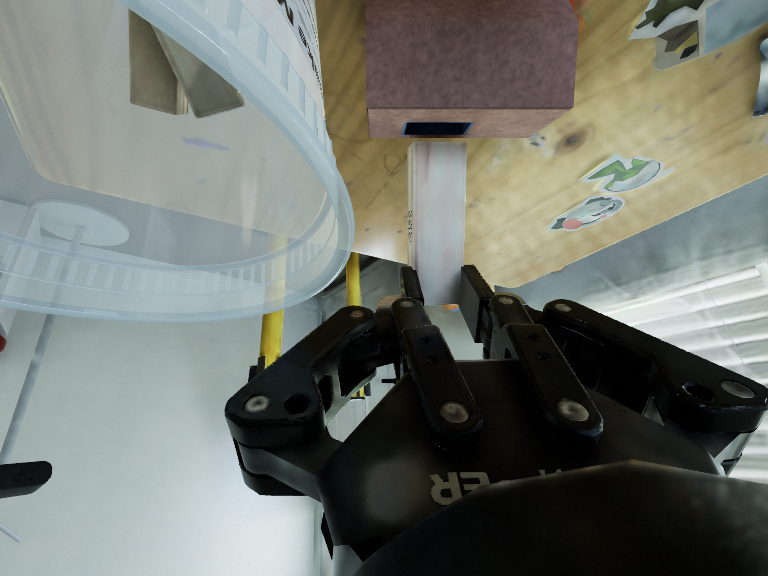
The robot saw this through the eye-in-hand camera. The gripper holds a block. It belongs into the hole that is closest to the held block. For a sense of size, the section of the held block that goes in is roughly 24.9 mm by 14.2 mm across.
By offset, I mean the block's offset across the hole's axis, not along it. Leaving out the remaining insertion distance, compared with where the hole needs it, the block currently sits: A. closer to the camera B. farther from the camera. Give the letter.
B

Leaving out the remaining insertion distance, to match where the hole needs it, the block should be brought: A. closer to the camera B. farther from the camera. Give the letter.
A

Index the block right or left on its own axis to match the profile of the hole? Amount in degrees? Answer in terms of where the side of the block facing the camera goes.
left, 7°

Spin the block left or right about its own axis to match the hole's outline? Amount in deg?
left, 7°

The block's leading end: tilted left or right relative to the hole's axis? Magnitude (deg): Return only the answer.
0°

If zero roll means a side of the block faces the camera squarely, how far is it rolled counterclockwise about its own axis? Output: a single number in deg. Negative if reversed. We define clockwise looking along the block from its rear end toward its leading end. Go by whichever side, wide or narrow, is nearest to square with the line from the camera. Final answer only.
-16

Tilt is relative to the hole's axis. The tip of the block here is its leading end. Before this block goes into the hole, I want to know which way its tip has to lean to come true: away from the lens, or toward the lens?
Away from the lens

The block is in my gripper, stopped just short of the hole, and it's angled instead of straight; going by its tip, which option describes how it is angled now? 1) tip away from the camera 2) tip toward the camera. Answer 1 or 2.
2
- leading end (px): (436, 145)
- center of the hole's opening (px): (436, 128)
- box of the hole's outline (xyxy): [404, 122, 471, 134]
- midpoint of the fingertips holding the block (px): (435, 284)
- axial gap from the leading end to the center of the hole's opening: 3.4 mm
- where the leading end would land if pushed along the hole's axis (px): (436, 137)
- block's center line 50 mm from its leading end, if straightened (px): (434, 253)
